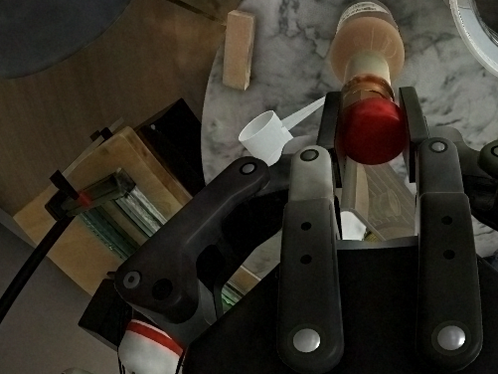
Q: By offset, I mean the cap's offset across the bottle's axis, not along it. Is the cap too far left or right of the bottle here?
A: right
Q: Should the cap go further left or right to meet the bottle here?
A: left
